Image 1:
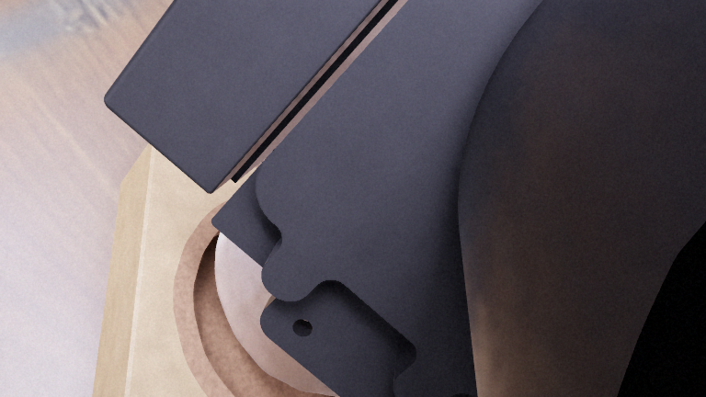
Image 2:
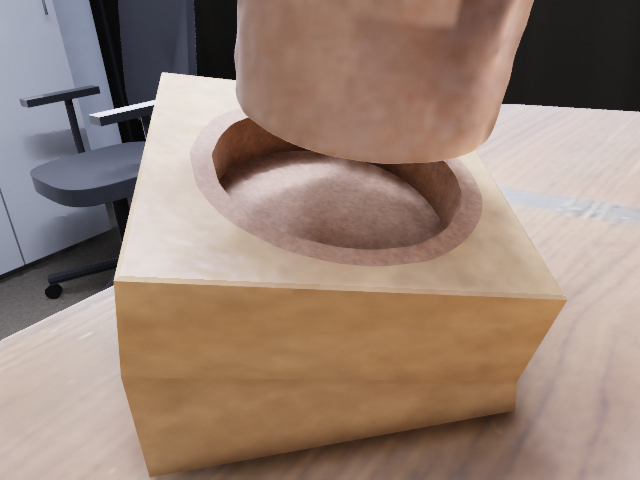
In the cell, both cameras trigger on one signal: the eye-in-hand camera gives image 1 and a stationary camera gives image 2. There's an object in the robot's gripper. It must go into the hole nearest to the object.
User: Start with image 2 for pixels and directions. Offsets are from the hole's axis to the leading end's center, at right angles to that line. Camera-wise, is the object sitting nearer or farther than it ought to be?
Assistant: farther

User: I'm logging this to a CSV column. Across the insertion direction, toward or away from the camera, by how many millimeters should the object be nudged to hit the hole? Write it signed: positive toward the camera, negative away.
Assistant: 3.8
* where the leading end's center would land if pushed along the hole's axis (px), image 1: (292, 296)
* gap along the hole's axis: 18.8 mm
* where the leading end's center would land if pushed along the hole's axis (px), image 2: (350, 163)
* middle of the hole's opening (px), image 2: (338, 167)
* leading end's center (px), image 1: (324, 277)
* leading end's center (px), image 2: (363, 106)

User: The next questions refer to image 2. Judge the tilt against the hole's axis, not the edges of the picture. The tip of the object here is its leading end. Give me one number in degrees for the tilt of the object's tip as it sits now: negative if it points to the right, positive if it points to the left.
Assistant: -4°

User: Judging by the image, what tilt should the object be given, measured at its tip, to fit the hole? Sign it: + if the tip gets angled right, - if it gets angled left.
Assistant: -4°
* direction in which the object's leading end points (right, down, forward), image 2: [-0.11, 0.81, 0.57]
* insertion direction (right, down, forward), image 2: [-0.17, 0.77, 0.62]
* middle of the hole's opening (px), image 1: (300, 309)
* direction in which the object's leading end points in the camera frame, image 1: [-0.52, 0.41, 0.75]

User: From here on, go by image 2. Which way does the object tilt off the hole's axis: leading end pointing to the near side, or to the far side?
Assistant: near side

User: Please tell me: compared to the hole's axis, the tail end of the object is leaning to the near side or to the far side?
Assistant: far side
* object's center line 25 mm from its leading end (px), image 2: (378, 13)
